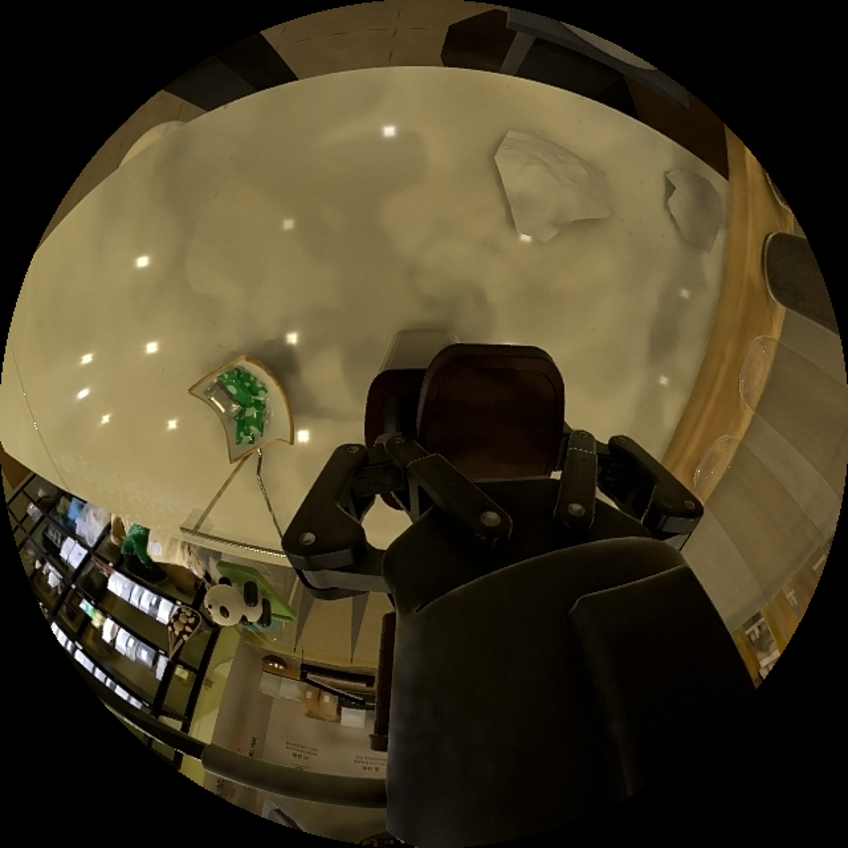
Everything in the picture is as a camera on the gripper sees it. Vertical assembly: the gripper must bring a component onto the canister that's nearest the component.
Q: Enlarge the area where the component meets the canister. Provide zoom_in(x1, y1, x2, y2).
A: zoom_in(250, 270, 680, 700)
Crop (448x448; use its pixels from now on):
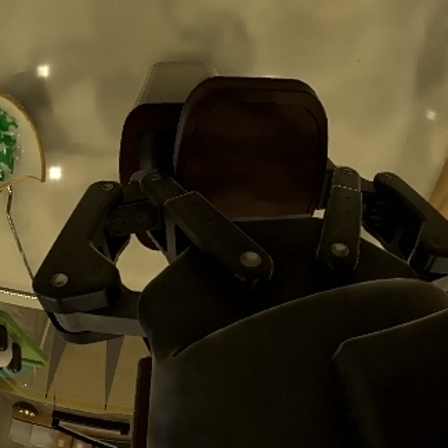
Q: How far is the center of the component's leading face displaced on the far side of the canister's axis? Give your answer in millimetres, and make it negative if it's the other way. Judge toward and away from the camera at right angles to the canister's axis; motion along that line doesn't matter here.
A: -5.6
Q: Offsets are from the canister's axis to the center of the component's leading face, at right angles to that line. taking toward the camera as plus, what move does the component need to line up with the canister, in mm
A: -5.6 mm
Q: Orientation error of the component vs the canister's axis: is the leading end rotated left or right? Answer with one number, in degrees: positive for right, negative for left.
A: 1
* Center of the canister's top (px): (183, 188)
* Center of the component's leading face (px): (247, 178)
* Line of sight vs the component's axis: 35°
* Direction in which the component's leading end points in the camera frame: [0.01, -0.49, 0.87]
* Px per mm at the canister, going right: 1.9
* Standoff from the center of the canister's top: 8.9 mm
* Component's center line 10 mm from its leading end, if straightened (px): (251, 190)
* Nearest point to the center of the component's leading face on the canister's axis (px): (183, 199)
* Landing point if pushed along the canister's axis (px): (244, 169)
